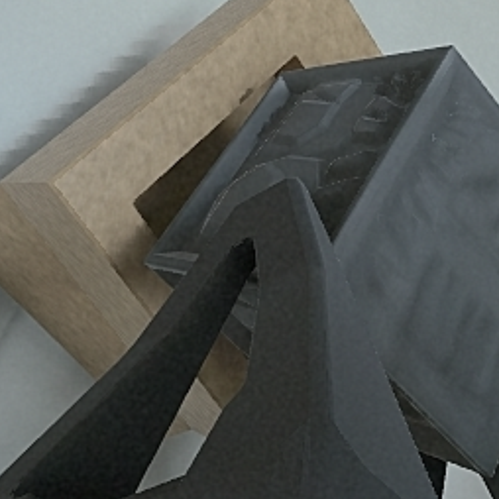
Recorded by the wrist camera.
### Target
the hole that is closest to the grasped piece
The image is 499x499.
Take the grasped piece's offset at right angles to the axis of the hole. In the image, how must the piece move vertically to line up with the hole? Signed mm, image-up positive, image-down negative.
+4.5 mm
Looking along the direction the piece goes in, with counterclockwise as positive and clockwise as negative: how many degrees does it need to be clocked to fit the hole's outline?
-11°
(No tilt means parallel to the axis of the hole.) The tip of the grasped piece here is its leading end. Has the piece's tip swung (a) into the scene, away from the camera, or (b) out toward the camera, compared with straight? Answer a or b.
b
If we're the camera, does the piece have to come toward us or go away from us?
away from us
